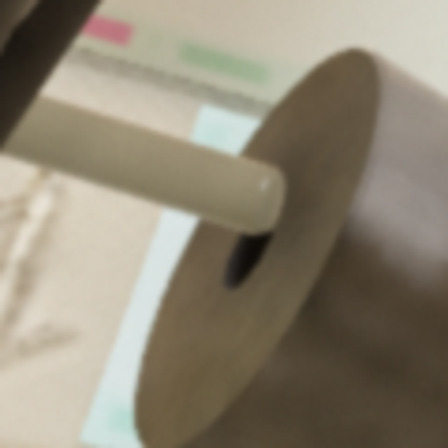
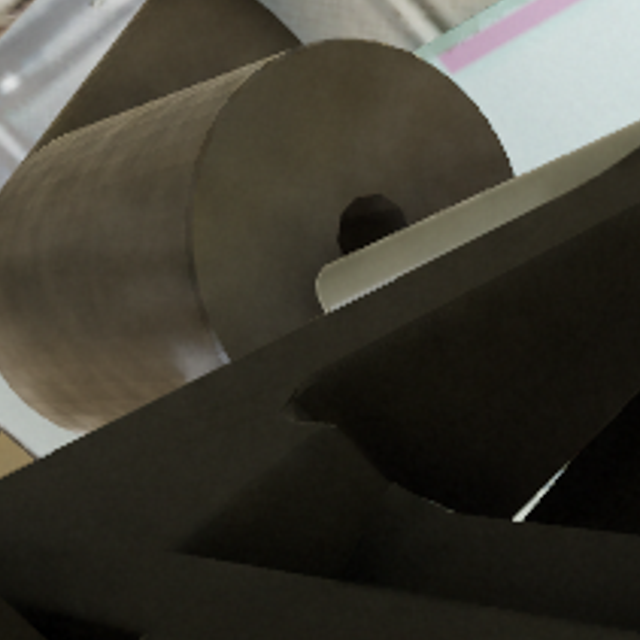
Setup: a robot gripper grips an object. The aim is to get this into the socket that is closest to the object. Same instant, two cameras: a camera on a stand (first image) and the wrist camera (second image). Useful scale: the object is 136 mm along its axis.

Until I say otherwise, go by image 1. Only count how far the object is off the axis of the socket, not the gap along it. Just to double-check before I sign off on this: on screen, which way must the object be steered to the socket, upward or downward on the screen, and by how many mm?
Downward, 3.8 mm
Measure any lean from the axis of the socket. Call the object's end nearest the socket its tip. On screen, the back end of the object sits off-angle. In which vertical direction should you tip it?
Up
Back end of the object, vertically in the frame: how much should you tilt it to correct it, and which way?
11°, up
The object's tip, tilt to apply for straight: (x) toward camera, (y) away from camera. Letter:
y
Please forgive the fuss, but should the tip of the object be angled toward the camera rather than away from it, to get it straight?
No
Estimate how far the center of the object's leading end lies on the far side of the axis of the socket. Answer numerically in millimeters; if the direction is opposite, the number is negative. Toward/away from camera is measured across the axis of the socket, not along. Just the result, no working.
-7.2
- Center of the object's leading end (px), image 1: [274, 204]
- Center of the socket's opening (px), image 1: [249, 248]
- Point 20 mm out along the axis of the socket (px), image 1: [22, 121]
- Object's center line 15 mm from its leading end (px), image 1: [91, 146]
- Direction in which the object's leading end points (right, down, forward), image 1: [0.94, 0.31, -0.15]
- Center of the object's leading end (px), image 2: [331, 297]
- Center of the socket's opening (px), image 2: [374, 237]
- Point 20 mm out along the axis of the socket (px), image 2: [518, 212]
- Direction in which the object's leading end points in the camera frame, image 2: [-0.86, 0.42, 0.28]
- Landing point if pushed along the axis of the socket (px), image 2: [317, 299]
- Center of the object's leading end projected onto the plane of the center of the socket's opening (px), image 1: [297, 217]
